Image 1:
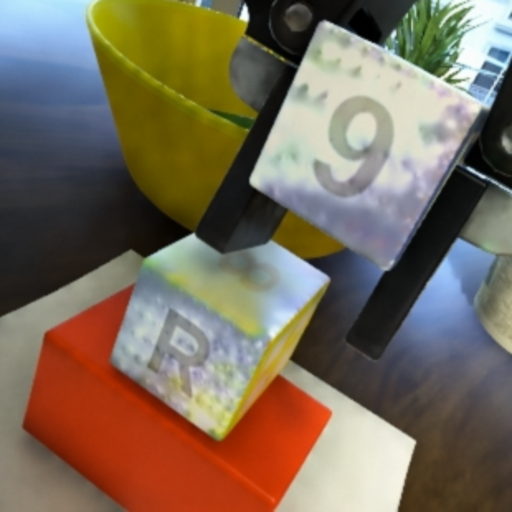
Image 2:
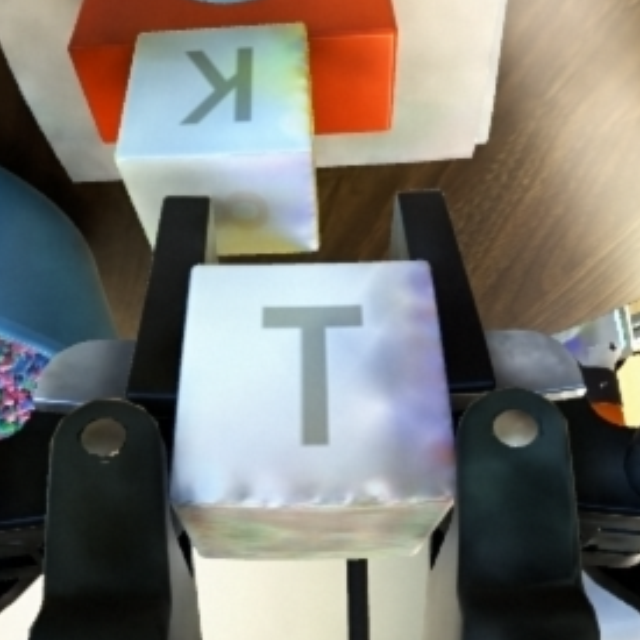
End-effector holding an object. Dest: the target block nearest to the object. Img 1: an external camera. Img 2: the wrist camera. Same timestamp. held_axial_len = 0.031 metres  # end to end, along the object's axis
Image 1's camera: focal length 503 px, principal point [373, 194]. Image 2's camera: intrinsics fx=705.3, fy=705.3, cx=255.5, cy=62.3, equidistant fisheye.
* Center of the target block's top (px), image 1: [247, 267]
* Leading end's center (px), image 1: [345, 213]
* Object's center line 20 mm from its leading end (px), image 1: [393, 122]
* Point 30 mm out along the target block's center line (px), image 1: [299, 144]
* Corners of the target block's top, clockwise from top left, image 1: [140, 257], [230, 211], [333, 276], [270, 343]
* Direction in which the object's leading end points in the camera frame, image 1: [-0.45, 0.85, 0.27]
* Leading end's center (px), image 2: [308, 321]
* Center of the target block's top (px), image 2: [224, 212]
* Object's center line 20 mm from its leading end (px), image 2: [310, 456]
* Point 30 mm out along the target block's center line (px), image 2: [215, 390]
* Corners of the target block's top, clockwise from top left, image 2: [111, 159], [314, 150], [320, 254], [154, 258]
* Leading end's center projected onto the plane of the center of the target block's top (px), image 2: [305, 197]
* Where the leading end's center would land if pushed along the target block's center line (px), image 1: [305, 294]
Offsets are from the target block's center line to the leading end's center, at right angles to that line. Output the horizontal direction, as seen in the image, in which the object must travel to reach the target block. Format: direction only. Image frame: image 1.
left
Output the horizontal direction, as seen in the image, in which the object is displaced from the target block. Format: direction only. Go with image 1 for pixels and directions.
right
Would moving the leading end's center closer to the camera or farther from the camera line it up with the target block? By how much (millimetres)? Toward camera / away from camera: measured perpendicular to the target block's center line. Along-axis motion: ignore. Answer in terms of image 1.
0.4 mm farther
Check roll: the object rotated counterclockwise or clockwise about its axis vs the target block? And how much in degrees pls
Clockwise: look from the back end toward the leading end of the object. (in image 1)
3° clockwise
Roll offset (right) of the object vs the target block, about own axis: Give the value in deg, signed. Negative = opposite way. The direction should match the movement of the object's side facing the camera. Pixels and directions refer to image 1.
-3
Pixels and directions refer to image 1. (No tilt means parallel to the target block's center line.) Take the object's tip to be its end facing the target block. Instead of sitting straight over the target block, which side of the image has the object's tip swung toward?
Left
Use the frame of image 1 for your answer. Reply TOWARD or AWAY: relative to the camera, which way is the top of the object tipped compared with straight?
AWAY
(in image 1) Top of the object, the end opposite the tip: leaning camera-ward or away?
Away
